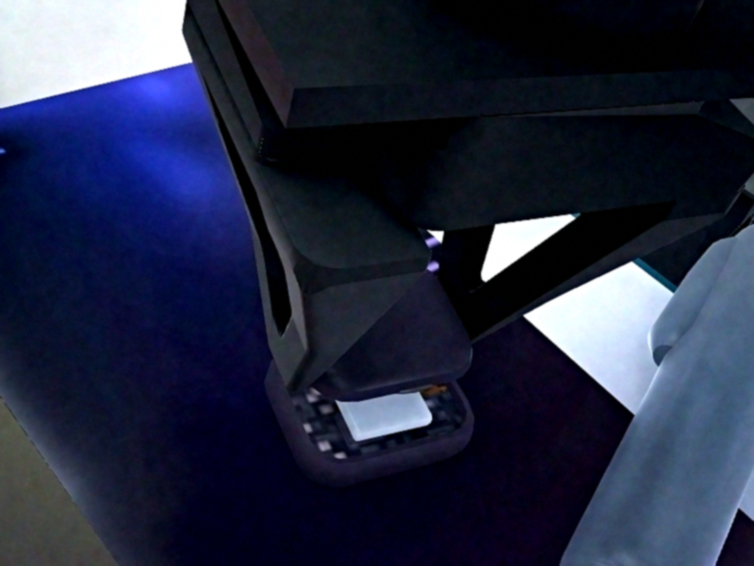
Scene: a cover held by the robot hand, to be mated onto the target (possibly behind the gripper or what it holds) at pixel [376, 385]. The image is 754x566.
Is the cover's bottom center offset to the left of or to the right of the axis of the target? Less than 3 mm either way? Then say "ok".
left
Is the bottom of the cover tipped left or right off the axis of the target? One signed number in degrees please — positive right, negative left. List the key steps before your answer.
Bottom at (374, 329)
10 mm back along its center line: (385, 303)
If it were straight, that would be at (383, 299)
The difference has a component of 3.4 px right
At about 4.43 px/mm, that's 3.4 / 4.43 = 0.8 mm
Its tail end leans asin(0.8 / 10) = 5° that way, so its bottom points left
Final answer: -5
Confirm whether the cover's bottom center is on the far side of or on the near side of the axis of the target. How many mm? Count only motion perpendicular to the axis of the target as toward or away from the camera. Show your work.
Bottom at (374, 329), target at (376, 385)
Gap along the axis ≈ 9.8 mm
Pushed straight on, it lands at (365, 357)
Its miss has a component of 23.6 px to the far side
Scale that way ≈ 3.13 px/mm
Offset = 23.6 / 3.13 = 7.5 mm
Final answer: far side, 7.5 mm
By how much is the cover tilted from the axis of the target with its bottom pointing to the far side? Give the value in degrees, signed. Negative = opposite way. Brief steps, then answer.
Bottom at (374, 329)
10 mm back along its center line: (385, 303)
If it were straight, that would be at (383, 299)
The difference has a component of 2.5 px to the near side
At about 3.04 px/mm, that's 2.5 / 3.04 = 0.8 mm
Its tail end leans asin(0.8 / 10) = 5° that way, so its bottom points to the far side
Final answer: +5
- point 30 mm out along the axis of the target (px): (405, 295)
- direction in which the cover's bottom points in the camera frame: [-0.26, 0.63, 0.73]
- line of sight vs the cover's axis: 40°
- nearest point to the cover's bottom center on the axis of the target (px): (385, 357)
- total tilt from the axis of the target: 6°
